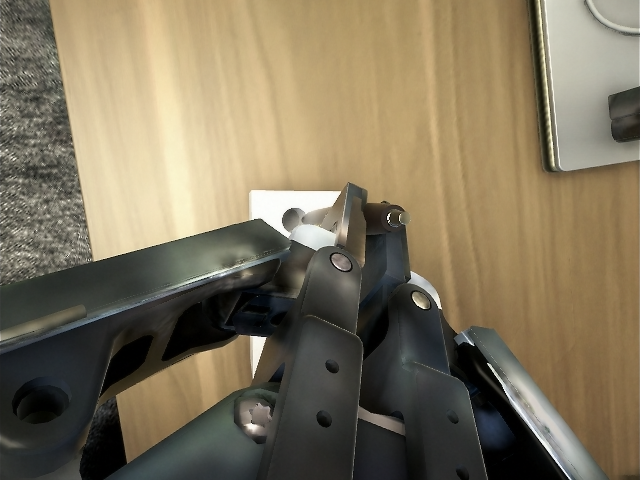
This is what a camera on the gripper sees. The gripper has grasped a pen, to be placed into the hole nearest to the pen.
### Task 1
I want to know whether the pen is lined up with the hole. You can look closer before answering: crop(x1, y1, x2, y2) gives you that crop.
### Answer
crop(240, 180, 340, 280)
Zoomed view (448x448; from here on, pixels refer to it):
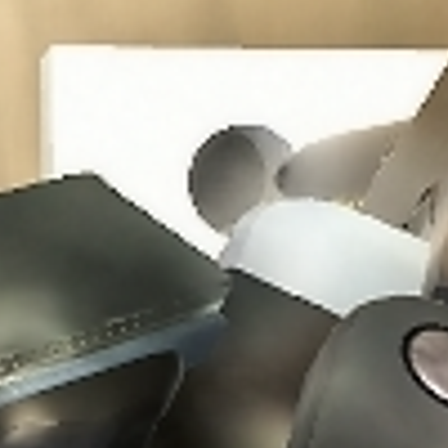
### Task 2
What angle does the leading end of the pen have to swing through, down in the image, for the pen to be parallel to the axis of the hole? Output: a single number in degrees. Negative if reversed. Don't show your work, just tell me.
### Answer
-1
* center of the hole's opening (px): (245, 182)
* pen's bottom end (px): (296, 179)
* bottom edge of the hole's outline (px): (246, 240)
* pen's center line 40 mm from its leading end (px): (362, 177)
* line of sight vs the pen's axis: 10 deg
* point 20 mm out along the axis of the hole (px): (270, 186)
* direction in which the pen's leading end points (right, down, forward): [-0.20, -0.04, 0.98]
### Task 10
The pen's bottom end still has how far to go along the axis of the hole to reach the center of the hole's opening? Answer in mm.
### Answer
Hard to tell from nearly end-on: probably 0 to 7 mm. A look from the side would settle it.
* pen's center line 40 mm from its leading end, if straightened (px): (360, 188)
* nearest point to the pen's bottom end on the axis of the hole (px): (248, 182)
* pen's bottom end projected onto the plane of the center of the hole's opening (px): (293, 178)
